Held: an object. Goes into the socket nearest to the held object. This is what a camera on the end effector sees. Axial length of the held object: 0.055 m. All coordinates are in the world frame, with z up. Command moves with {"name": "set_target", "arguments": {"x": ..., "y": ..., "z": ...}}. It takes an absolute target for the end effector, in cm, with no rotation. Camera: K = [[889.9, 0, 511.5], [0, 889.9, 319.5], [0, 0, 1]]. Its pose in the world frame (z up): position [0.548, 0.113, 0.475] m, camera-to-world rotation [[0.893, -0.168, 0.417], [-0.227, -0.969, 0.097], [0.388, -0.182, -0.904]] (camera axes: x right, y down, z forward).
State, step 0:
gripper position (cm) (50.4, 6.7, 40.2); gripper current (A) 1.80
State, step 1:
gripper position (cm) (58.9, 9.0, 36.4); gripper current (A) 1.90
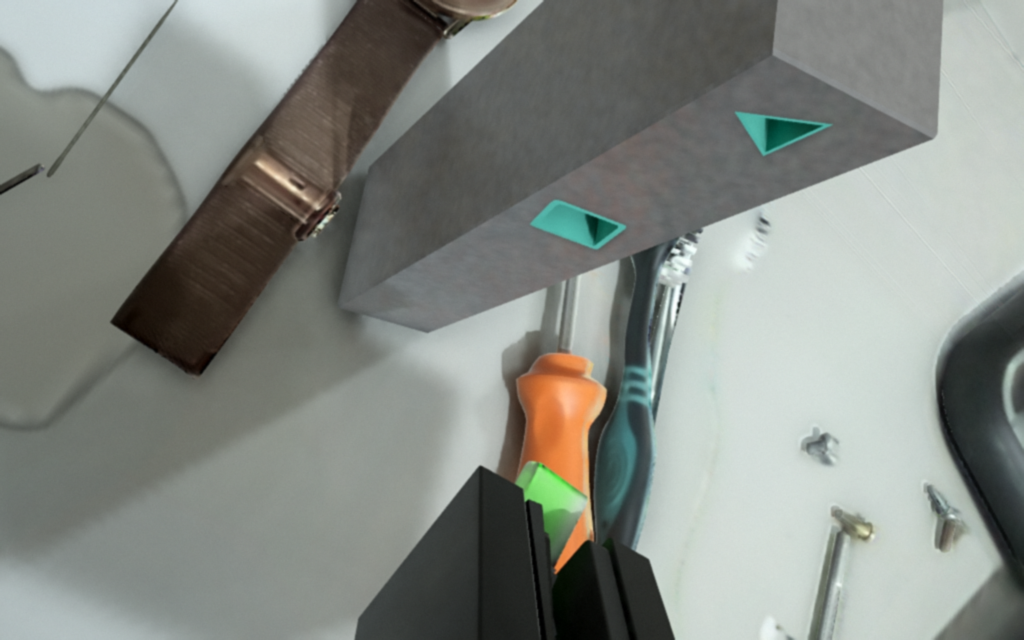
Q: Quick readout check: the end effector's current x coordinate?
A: 58.9
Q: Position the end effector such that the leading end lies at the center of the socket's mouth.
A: {"name": "set_target", "arguments": {"x": 60.1, "y": 12.4, "z": 36.3}}
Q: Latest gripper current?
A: 1.90 A
